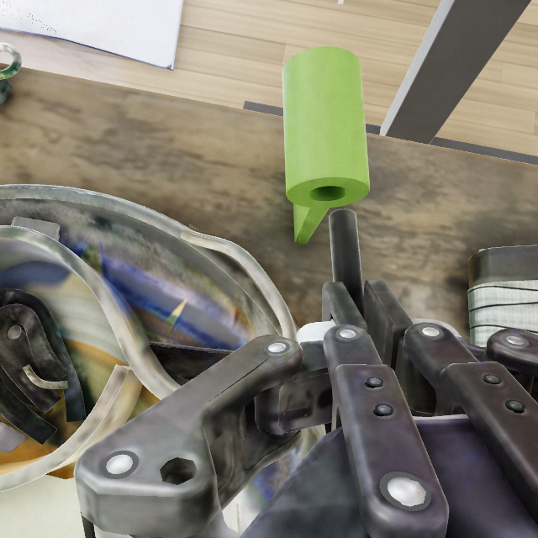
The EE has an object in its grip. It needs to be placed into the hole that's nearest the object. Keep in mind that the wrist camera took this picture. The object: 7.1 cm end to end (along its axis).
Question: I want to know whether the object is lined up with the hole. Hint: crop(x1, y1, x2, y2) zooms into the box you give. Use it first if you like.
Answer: crop(250, 150, 450, 350)
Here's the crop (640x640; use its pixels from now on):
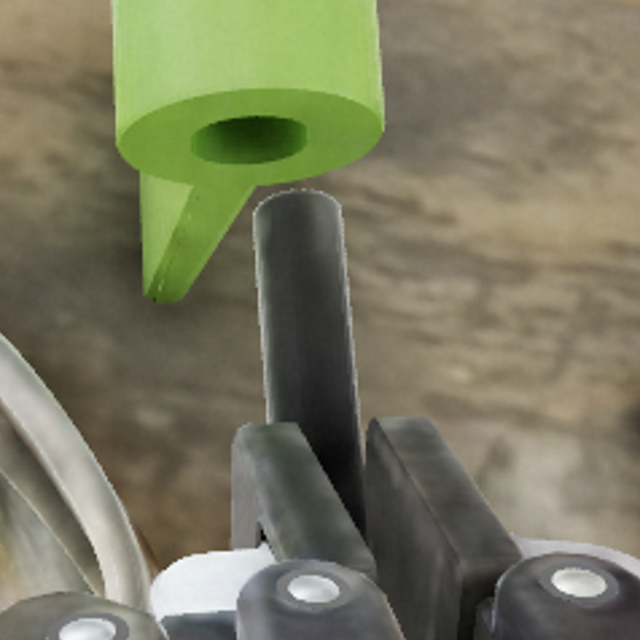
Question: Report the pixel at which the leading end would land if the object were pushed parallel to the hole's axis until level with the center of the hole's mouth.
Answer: x=291, y=129
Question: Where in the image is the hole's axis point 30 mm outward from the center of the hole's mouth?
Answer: x=262, y=389
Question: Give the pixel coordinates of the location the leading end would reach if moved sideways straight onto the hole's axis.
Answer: x=253, y=212
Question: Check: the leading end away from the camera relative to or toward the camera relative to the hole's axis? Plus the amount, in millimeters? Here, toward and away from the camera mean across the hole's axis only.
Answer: toward, 3 mm
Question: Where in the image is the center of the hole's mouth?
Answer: x=249, y=141
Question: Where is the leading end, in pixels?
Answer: x=295, y=201
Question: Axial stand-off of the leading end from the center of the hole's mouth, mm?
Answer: 9 mm
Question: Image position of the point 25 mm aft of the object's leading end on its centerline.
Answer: x=312, y=413
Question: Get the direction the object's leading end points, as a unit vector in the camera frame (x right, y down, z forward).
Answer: [-0.04, -0.97, 0.26]
